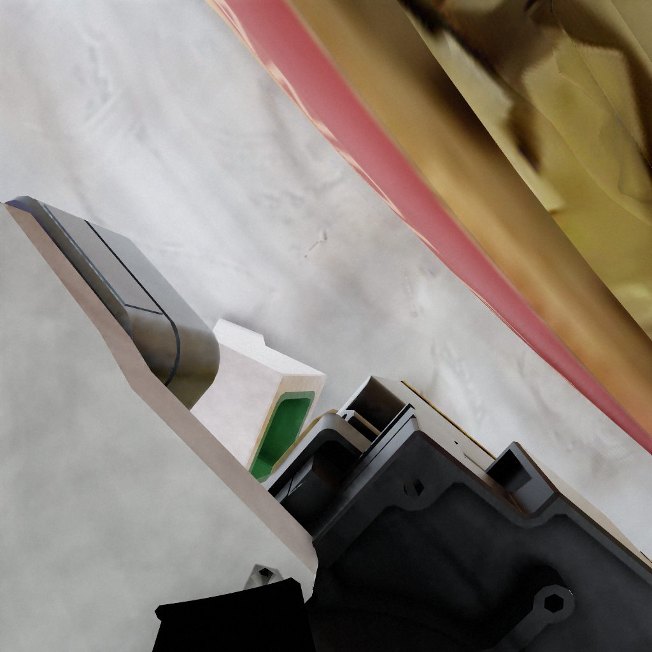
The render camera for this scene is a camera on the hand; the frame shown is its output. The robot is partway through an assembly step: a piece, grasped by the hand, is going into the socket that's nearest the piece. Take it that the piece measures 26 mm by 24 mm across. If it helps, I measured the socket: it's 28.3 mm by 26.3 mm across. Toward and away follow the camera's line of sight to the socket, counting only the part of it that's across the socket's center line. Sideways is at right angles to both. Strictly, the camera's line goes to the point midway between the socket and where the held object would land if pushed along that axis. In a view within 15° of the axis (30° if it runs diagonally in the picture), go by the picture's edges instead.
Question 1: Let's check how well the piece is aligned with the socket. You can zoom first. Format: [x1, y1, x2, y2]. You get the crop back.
[230, 350, 390, 510]
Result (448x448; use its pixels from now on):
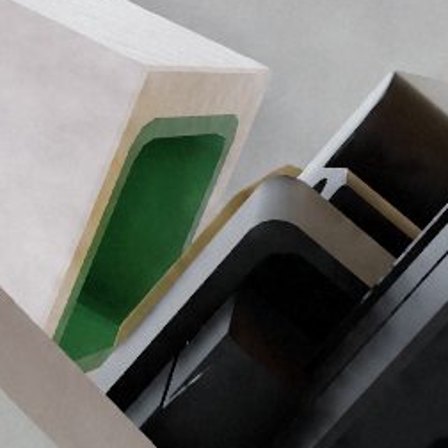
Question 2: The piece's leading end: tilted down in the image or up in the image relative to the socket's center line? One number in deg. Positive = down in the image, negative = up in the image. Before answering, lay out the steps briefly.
Leading end at [199, 244]
10 mm back along its center line: [261, 305]
If it were straight, that would be at [272, 283]
The difference has a component of 23.8 px down in the image
At about 8.89 px/mm, that's 23.8 / 8.89 = 2.7 mm
Its back end leans asin(2.7 / 10) = 16° that way, so its leading end points up in the image
Answer: -16
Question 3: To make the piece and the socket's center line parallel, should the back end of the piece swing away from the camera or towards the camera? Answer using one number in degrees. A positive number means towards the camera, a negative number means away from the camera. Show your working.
If it were straight, the piece would be seen about 72° from end-on
It's seen about 86° from end-on
Its back end leans 86 - 72 = 14° away from the camera, so its leading end points towards the camera
Answer: 14
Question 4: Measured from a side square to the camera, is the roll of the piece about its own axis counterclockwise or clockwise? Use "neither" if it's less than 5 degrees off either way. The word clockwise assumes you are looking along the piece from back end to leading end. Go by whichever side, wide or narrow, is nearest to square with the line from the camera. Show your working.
Across its leading end, its midline runs from [133, 320] to [267, 167]
Square to the camera, that would run from [125, 324] to [271, 167]
So it's rolled about 19° counterclockwise
Answer: counterclockwise
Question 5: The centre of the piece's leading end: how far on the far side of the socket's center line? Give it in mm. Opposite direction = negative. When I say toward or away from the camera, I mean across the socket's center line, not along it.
-2.4
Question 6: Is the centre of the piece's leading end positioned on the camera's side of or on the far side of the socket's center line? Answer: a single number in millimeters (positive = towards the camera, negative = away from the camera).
2.4
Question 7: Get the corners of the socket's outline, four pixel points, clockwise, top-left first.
[142, 139], [230, 132], [147, 333], [47, 371]
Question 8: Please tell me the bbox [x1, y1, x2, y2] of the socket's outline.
[47, 132, 230, 371]
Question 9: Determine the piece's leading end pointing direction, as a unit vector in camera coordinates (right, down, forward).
[-0.73, -0.66, 0.19]
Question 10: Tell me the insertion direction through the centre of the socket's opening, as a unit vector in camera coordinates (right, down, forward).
[-0.86, -0.37, 0.36]
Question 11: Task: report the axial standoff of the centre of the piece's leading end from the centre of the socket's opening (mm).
7.0 mm
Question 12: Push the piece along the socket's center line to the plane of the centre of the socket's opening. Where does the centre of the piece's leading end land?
[150, 218]
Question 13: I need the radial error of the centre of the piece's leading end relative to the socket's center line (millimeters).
3.7 mm
